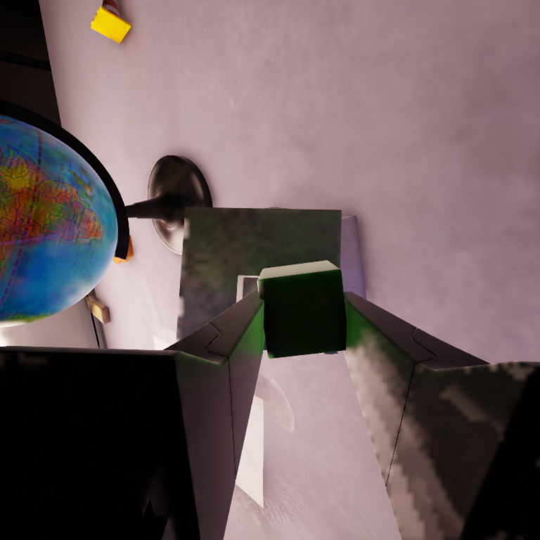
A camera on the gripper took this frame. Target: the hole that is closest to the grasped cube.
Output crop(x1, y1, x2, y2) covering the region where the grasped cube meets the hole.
crop(190, 200, 440, 450)
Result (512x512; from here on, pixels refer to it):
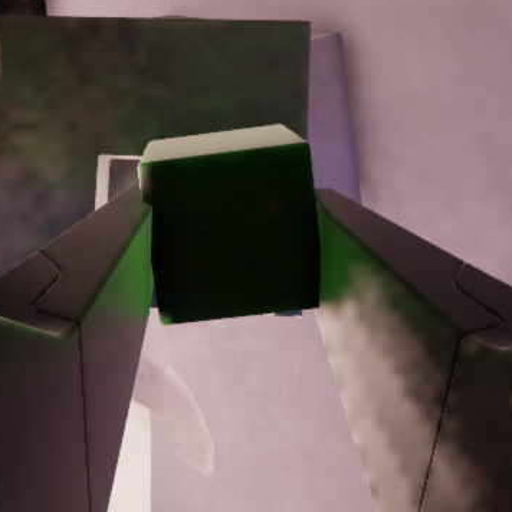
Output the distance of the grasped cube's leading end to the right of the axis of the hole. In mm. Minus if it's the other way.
18.3
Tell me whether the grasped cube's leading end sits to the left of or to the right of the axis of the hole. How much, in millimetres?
right, 18.3 mm
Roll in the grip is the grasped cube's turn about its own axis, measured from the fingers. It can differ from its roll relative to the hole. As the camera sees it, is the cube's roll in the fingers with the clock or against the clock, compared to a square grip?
against the clock
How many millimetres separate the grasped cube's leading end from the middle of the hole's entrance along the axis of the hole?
Hard to tell from nearly end-on: roughly 18 to 34 mm. A look from the side would settle it.
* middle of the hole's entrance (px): (149, 211)
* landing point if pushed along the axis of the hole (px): (223, 197)
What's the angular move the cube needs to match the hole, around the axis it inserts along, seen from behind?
9.6 degrees clockwise
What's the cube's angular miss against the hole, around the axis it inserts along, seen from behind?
9.6 degrees counterclockwise
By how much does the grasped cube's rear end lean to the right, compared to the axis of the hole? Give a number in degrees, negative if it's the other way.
3.2
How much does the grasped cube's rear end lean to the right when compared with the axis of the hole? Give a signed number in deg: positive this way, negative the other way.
3.2
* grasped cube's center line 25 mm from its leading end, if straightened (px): (223, 198)
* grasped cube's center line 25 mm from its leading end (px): (232, 233)
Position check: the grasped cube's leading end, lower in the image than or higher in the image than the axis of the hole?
higher
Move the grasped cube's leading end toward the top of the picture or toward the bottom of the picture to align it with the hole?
down
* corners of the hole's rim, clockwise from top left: (97, 154), (207, 159), (203, 271), (91, 264)
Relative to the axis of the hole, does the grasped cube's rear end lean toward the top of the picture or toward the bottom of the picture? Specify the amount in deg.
down, 12.9 deg
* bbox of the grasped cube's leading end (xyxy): [147, 123, 297, 270]
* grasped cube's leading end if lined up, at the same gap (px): (133, 215)
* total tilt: 13.3 deg
